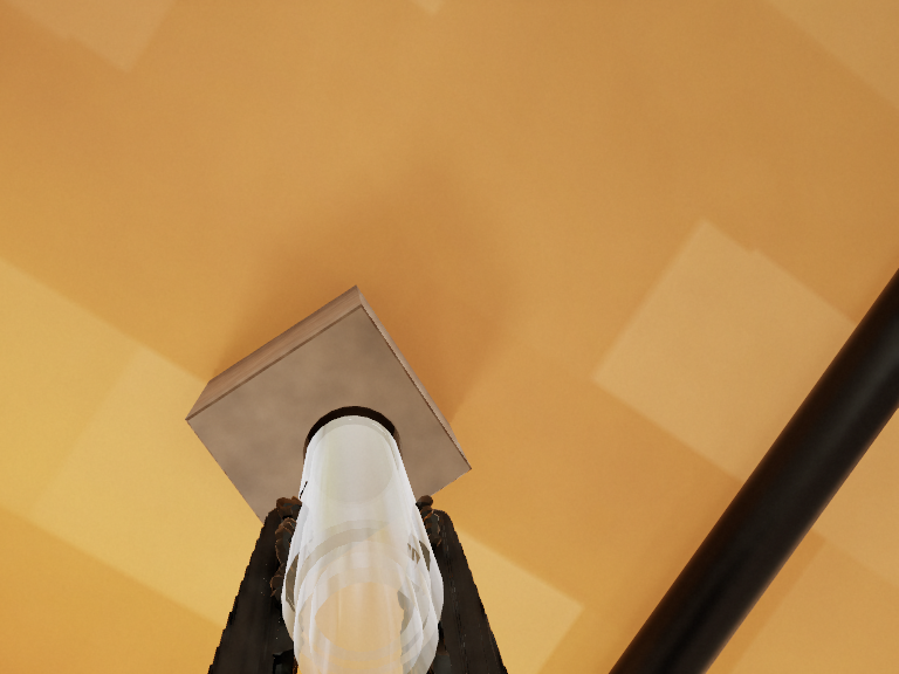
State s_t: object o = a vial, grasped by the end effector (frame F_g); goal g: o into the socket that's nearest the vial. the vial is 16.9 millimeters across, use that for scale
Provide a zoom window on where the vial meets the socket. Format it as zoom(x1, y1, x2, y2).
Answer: zoom(150, 224, 600, 674)
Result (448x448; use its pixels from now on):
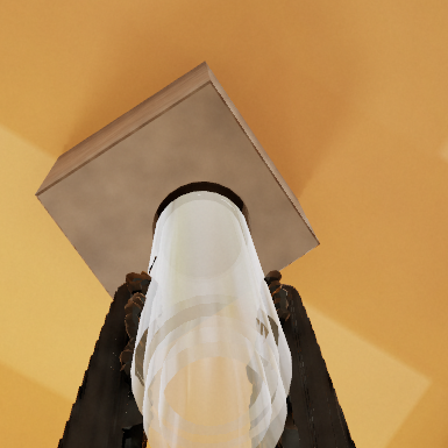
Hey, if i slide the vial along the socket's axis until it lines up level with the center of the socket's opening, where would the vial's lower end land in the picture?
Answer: [198, 201]
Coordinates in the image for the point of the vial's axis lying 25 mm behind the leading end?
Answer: [204, 270]
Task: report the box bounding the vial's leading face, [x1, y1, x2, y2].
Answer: [154, 190, 248, 282]
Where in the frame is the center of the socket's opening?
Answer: [202, 229]
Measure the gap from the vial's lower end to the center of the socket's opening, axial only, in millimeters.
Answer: 25
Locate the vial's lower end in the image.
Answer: [201, 236]
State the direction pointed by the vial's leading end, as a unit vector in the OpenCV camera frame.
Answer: [-0.13, -0.07, 0.99]
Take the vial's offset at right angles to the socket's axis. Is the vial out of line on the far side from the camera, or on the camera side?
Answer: On the camera side, 6 mm.
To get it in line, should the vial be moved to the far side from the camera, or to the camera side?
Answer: To the far side from the camera, 6 mm.
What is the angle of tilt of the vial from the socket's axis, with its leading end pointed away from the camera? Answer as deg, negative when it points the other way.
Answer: 5
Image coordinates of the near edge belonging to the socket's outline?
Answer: [198, 181]
